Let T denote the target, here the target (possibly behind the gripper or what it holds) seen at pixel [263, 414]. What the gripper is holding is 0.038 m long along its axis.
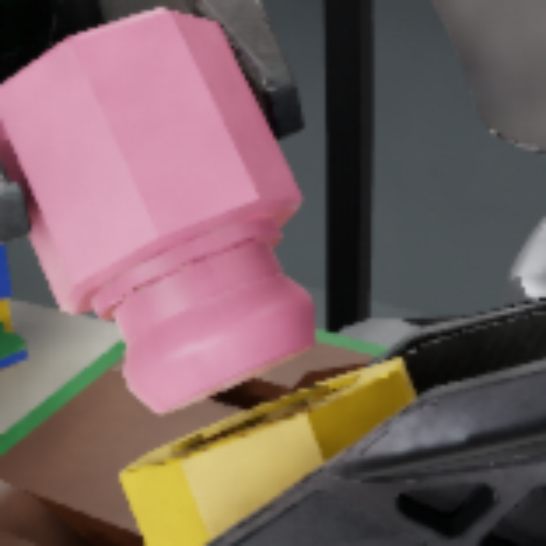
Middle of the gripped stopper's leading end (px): [236, 380]
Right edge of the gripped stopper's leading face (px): [321, 343]
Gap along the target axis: 5 mm
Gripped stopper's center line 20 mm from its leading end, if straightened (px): [168, 207]
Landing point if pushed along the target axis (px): [255, 428]
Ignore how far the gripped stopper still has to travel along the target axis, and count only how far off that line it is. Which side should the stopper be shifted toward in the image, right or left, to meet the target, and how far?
Right, 1 mm
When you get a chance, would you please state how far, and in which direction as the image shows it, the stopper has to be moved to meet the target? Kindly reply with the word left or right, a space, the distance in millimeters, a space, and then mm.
right 1 mm
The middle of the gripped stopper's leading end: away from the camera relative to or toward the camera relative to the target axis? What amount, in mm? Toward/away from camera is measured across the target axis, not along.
Can't tell exactly from this view: probably between 32 mm toward and 8 mm toward. A closer look or another angle would help.
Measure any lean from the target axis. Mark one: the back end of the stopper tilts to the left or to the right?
left
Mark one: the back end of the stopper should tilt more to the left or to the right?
right
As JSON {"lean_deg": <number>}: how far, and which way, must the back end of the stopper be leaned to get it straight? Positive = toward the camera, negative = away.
{"lean_deg": 4.7}
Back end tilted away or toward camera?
away
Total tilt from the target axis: 5.3°
